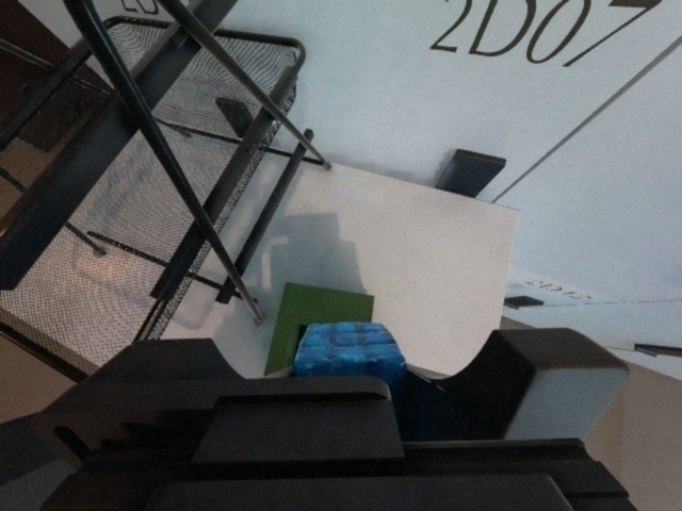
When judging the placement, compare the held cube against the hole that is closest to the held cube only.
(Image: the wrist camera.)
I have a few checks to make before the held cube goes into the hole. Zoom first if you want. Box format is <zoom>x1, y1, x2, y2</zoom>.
<zoom>160, 240, 410, 490</zoom>
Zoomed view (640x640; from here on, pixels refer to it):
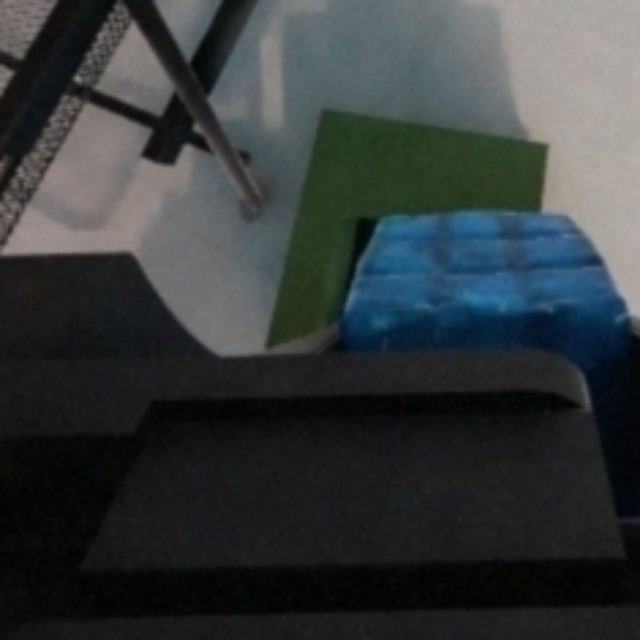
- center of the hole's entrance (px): (403, 313)
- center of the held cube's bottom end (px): (478, 304)
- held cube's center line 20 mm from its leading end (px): (480, 339)
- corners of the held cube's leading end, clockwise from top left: (380, 214), (571, 208), (578, 396), (384, 401)
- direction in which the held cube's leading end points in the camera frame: [0.00, 0.03, 1.00]
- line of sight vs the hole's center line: 16 deg
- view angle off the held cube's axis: 26 deg
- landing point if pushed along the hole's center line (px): (484, 285)
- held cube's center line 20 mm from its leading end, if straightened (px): (474, 319)

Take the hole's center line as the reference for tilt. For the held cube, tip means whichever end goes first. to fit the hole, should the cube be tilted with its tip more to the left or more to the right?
right

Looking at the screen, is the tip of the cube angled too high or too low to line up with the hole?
Too high

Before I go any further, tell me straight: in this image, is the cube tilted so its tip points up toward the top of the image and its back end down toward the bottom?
Yes

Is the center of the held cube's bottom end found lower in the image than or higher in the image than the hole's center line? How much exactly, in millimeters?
higher, 10 mm

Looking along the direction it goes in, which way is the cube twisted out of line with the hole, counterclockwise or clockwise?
It's twisted 10° counterclockwise out of line.

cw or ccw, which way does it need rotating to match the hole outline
cw

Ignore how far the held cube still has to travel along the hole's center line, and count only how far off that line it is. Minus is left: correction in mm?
-31 mm

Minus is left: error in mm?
31 mm
